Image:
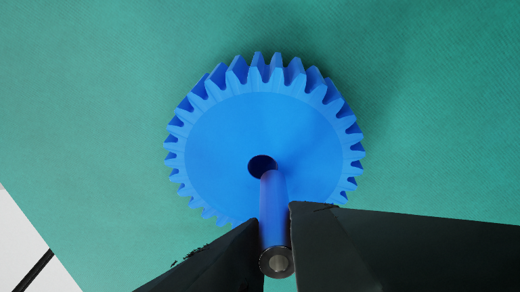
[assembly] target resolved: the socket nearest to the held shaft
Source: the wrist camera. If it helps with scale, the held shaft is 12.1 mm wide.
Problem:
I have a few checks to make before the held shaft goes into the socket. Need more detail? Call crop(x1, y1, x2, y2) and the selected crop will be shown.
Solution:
crop(190, 110, 350, 270)
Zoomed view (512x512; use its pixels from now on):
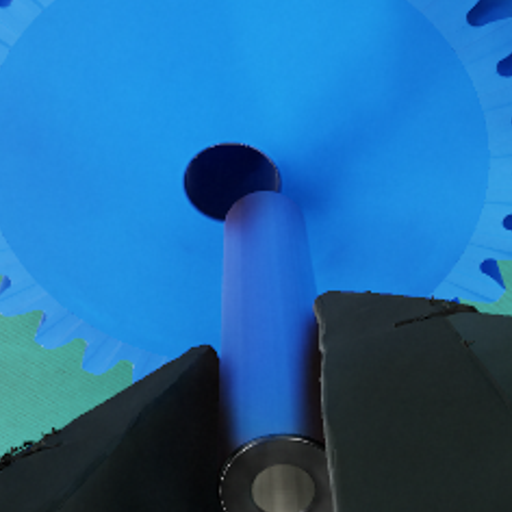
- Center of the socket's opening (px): (232, 184)
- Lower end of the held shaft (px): (264, 227)
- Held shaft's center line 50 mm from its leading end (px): (281, 466)
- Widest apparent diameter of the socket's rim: 90 px
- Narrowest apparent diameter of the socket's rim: 75 px
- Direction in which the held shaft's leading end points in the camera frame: [0.01, -0.32, 0.95]
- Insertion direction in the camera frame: [0.05, -0.50, 0.87]
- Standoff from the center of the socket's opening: 5.9 mm
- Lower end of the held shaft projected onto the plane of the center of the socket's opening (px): (265, 203)

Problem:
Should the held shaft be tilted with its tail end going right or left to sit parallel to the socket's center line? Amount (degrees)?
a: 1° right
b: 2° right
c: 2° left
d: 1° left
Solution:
c

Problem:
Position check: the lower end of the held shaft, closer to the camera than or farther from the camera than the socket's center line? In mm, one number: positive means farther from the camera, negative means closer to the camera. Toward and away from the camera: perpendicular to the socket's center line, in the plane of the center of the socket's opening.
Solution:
+3.4

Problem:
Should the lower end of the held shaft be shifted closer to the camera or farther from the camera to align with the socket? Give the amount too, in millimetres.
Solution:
Closer, 3.4 mm

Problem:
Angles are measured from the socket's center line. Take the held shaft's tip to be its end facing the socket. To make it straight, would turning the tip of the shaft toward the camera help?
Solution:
Yes

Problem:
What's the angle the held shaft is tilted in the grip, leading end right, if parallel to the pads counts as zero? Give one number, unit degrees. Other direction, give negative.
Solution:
0
